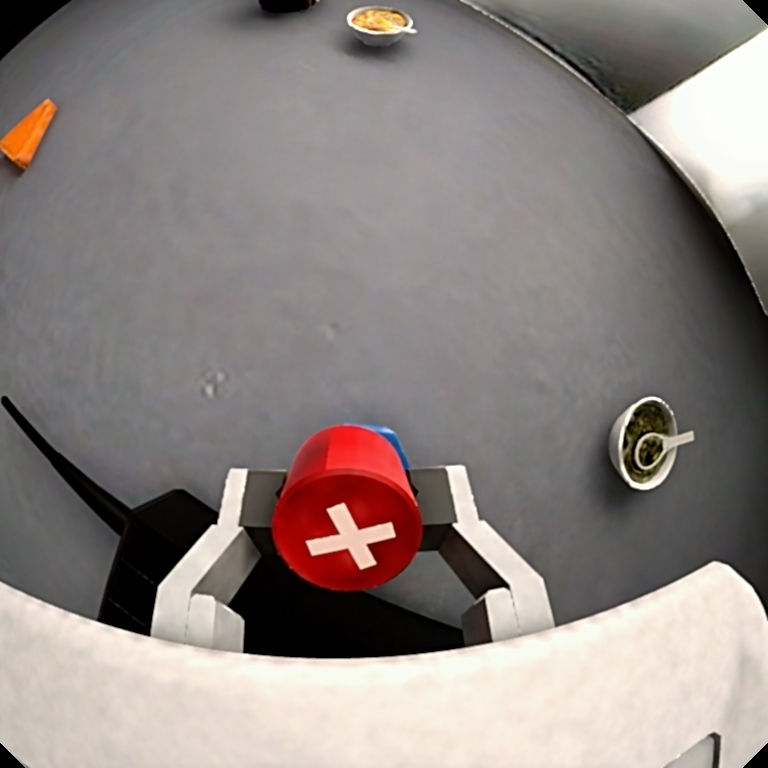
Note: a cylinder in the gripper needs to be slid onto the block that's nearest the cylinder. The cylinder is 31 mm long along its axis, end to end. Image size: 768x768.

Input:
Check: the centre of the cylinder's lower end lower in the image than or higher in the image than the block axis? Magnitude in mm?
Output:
1.9 mm higher
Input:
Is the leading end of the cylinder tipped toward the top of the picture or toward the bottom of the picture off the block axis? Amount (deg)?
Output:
13° up
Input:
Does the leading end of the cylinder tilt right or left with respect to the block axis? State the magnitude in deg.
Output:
0°
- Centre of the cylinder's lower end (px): (347, 477)
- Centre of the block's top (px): (364, 475)
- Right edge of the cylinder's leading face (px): (402, 476)
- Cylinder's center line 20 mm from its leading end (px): (347, 512)
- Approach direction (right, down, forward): [-0.09, 0.06, 0.99]
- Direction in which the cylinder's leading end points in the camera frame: [-0.09, -0.16, 0.98]
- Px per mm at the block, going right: 3.2
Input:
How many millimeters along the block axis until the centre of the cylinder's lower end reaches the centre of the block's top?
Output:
Hard to tell when looking along the axis: probably 9 to 21 mm. A side view would settle it.
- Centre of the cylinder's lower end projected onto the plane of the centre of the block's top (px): (347, 469)
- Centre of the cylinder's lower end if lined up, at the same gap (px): (365, 483)
